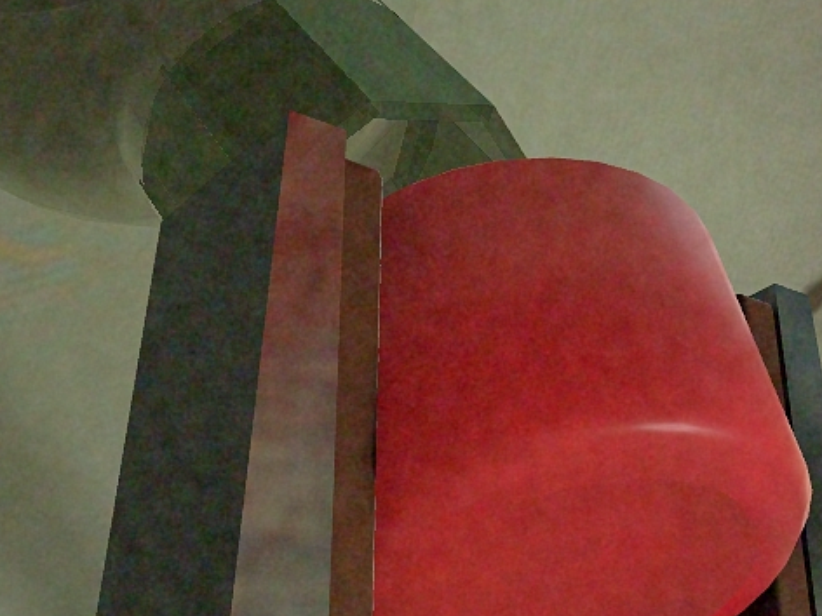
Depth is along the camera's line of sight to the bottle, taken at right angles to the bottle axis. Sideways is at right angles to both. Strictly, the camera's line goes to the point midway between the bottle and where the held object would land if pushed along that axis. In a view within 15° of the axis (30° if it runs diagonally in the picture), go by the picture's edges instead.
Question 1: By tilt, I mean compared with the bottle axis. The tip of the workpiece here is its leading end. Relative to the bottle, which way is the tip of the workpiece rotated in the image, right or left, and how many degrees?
Right, 20 degrees
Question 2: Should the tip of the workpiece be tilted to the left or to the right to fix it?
The tip should be tilted to the left.
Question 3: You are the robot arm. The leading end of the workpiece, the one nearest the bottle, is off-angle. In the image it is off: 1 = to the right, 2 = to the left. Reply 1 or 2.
1
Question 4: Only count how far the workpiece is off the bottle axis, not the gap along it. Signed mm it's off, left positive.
-2.8 mm
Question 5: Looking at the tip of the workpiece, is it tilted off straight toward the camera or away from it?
Toward
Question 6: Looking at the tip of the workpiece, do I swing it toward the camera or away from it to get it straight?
Away
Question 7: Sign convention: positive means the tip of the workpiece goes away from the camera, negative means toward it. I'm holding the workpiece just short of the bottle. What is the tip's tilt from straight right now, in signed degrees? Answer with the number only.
-2
